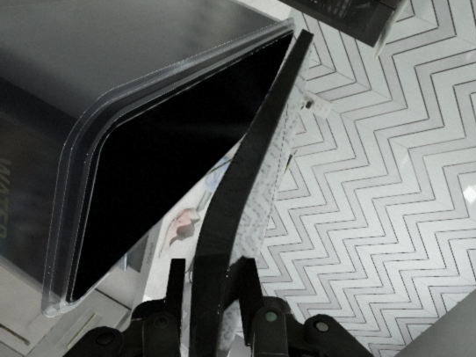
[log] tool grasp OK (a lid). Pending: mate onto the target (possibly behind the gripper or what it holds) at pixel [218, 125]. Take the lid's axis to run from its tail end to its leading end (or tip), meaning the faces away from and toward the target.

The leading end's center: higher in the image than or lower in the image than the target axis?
lower
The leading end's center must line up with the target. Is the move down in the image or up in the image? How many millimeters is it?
6 mm up
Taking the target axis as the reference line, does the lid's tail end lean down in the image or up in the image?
up
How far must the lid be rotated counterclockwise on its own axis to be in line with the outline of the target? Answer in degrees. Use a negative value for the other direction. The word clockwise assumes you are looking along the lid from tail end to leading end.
-3.6
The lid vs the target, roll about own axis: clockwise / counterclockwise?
counterclockwise
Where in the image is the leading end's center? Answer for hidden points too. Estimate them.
(263, 158)
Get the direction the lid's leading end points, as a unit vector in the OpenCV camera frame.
[-0.97, -0.22, 0.07]
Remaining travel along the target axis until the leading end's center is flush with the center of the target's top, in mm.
42 mm
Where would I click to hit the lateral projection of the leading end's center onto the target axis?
(267, 151)
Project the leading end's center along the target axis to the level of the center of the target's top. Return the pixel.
(214, 132)
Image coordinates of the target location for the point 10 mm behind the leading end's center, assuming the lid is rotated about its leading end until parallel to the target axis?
(275, 164)
